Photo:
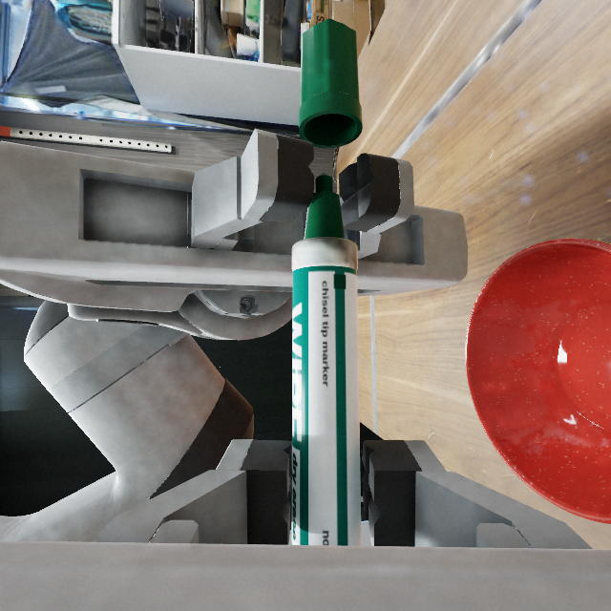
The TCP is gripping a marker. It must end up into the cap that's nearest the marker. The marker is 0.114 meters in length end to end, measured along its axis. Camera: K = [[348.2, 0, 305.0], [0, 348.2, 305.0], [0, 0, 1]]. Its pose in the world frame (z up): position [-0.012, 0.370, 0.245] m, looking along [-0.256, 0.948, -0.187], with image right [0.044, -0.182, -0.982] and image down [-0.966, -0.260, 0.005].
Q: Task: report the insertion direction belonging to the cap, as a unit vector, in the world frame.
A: [0.94, 0.35, -0.01]
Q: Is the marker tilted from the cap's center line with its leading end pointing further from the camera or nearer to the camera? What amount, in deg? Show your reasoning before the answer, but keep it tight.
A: If it were straight, the marker would be seen about 64° from end-on
It's seen about 63° from end-on
Its tail end leans 64 - 63 = 1° nearer to the camera, so its leading end points further from the camera
Final answer: further, 1°
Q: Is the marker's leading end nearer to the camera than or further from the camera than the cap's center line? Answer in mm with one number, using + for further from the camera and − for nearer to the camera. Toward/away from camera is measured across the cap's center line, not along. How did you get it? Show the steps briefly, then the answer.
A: Leading end at (324, 172), cap at (330, 130)
Gap along the axis ≈ 13.4 mm
Pushed straight in, it lands at (323, 124)
Its miss has a component of 7.2 px nearer to the camera
Scale that way ≈ 2.2 px/mm
Offset = 7.2 / 2.2 = 3.3 mm
Final answer: -3.3
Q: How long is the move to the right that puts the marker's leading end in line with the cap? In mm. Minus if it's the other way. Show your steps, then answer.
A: Leading end at (324, 172), cap at (330, 130)
Gap along the axis ≈ 13.4 mm
Pushed straight in, it lands at (323, 124)
Its miss has a component of 7.1 px to the left
Scale that way ≈ 3.68 px/mm
Offset = 7.1 / 3.68 = 1.9 mm
Final answer: 1.9
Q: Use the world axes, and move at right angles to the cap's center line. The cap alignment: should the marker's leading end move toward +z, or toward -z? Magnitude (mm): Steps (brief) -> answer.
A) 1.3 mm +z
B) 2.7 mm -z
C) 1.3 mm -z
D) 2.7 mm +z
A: Move to the right ≈ 1.9 mm, along [0.08, -0.24, -0.97]
Move further from the camera ≈ 3.3 mm, along [-0.34, 0.90, -0.26]
z: 1.9 × -0.97 + 3.3 × -0.26 = -2.7 mm
Final answer: B
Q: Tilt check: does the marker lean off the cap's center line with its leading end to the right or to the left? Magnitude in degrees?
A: right, 1°
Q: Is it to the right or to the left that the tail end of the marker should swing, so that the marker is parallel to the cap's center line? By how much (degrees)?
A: right, 1°
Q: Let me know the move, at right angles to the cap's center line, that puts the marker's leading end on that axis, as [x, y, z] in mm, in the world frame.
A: [-1.0, 2.5, -2.7]
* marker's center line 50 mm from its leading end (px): (325, 363)
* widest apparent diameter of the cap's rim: 54 px
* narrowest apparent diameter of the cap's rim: 32 px
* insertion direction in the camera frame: [-0.01, -1.00, 0.10]
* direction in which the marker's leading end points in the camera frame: [0.00, -0.99, 0.10]
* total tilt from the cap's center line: 1°
